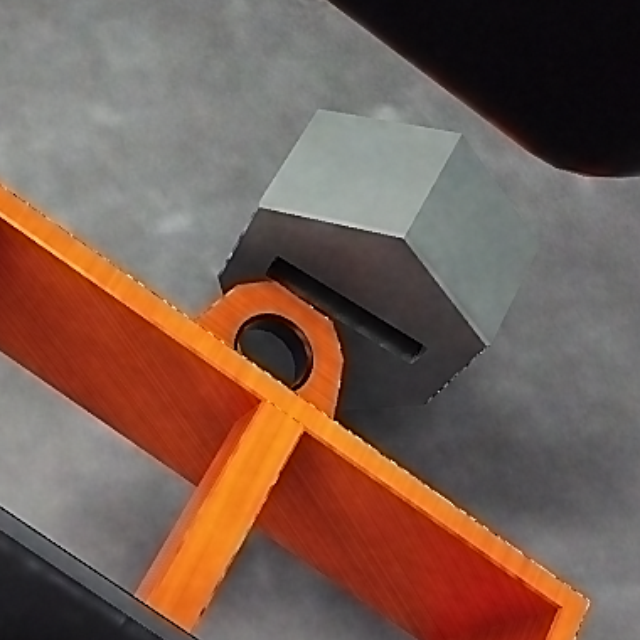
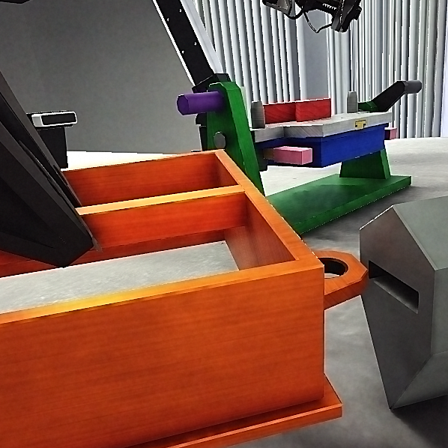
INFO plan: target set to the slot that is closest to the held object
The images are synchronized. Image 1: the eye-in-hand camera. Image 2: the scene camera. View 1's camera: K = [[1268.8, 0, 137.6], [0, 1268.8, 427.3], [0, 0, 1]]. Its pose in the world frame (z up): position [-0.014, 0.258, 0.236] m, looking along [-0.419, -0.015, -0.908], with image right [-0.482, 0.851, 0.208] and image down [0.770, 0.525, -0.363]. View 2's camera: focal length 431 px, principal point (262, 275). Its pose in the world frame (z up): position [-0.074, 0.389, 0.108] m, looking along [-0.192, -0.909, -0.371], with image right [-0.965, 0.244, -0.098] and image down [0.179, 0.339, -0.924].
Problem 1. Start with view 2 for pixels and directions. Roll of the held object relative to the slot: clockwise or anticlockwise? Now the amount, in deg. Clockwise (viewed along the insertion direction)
7 degrees clockwise
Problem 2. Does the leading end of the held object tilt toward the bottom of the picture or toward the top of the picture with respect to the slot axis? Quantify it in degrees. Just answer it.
0 degrees
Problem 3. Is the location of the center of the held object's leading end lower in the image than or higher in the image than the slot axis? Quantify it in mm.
7.0 mm higher
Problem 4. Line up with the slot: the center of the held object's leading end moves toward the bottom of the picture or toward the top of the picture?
down
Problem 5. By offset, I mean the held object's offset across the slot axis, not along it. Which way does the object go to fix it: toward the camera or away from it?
Toward the camera, 5.3 mm.
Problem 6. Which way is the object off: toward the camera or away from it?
Away from the camera, 5.3 mm.
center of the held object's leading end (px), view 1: (297, 306)
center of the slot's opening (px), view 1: (345, 311)
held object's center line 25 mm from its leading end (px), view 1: (231, 420)
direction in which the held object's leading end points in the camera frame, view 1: [0.48, -0.77, 0.42]
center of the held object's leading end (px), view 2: (359, 268)
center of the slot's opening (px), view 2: (391, 284)
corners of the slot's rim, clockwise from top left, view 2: (368, 259), (418, 292), (418, 314), (368, 278)
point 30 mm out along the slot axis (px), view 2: (302, 302)
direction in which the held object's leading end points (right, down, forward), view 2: [0.96, -0.18, 0.19]
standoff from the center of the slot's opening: 7.1 mm
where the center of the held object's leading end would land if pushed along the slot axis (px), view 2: (379, 265)
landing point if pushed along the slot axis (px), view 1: (315, 276)
